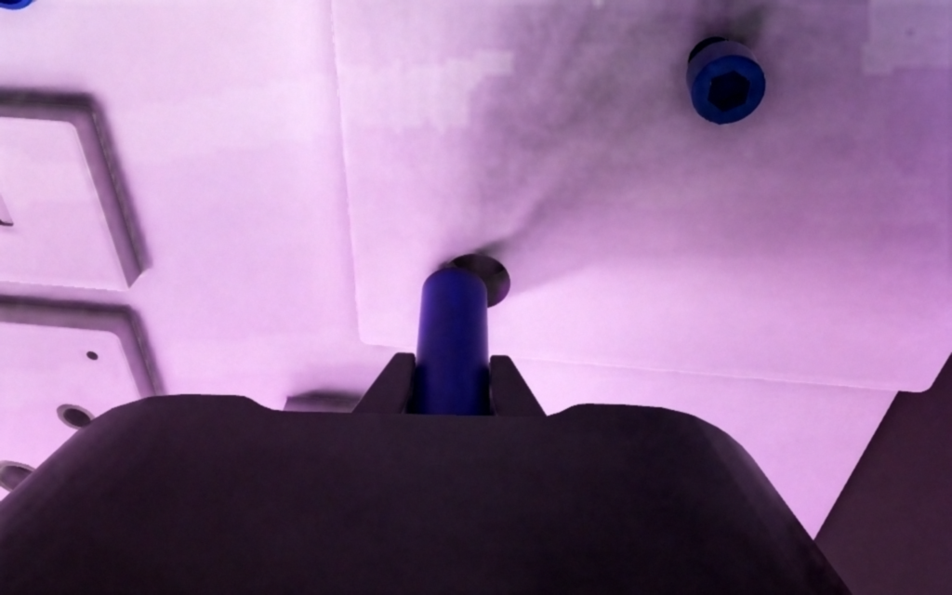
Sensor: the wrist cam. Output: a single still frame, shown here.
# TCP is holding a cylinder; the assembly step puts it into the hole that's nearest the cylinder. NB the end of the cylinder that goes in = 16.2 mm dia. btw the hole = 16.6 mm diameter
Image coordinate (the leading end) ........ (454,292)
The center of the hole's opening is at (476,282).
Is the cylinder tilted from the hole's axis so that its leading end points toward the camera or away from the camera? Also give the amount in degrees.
away, 1 deg

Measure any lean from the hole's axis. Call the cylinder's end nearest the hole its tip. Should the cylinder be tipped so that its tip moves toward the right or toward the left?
Its tip should move toward the right.

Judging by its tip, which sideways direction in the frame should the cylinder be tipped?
Right

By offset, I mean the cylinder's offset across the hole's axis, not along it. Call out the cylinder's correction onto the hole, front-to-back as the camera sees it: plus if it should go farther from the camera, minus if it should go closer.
-2.6 mm

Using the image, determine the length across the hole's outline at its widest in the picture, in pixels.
68 px

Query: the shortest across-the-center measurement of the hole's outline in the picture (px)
54 px

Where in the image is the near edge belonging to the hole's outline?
(481,254)

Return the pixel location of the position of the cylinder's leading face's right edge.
(486,296)

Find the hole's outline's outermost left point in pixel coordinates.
(442,276)

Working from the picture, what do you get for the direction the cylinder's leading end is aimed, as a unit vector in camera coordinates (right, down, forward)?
[0.01, -0.62, 0.79]

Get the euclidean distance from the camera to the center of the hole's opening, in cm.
17.9 cm

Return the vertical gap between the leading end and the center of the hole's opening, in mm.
2.1 mm

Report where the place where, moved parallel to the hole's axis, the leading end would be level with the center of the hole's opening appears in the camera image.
(455,287)

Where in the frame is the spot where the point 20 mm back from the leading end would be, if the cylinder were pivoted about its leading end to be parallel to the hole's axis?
(444,346)
